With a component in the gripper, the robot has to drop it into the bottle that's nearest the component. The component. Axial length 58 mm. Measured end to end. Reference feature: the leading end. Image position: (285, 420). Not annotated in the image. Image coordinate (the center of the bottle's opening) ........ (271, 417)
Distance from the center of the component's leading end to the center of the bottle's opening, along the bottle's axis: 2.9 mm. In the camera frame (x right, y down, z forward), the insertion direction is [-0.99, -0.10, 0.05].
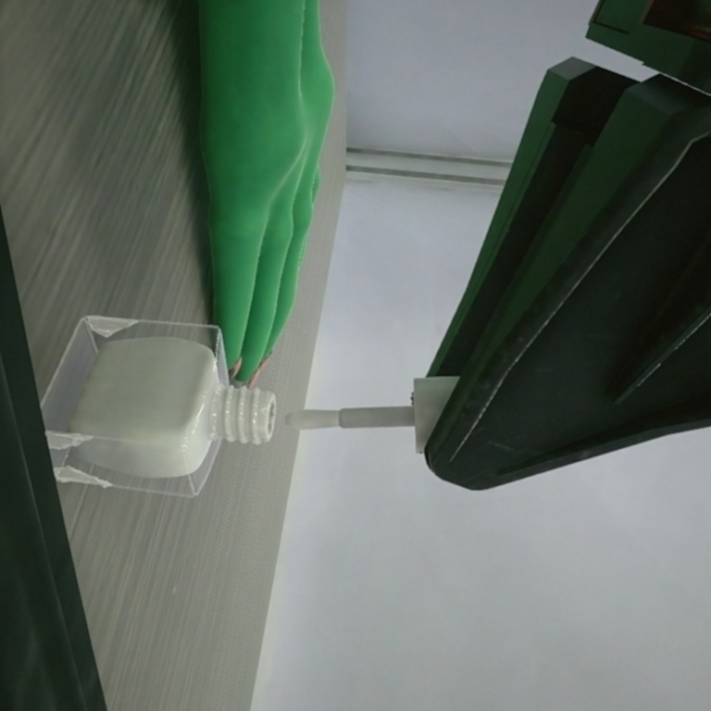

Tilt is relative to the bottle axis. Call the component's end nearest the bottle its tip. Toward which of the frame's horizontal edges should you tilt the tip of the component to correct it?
Toward the top edge
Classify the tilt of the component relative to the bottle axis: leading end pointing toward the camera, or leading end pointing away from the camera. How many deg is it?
2 degrees away
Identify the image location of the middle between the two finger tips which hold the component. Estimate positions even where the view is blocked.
(504, 453)
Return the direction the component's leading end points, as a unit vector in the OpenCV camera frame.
[-1.00, 0.04, 0.07]
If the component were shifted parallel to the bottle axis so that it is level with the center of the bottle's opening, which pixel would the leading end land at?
(271, 418)
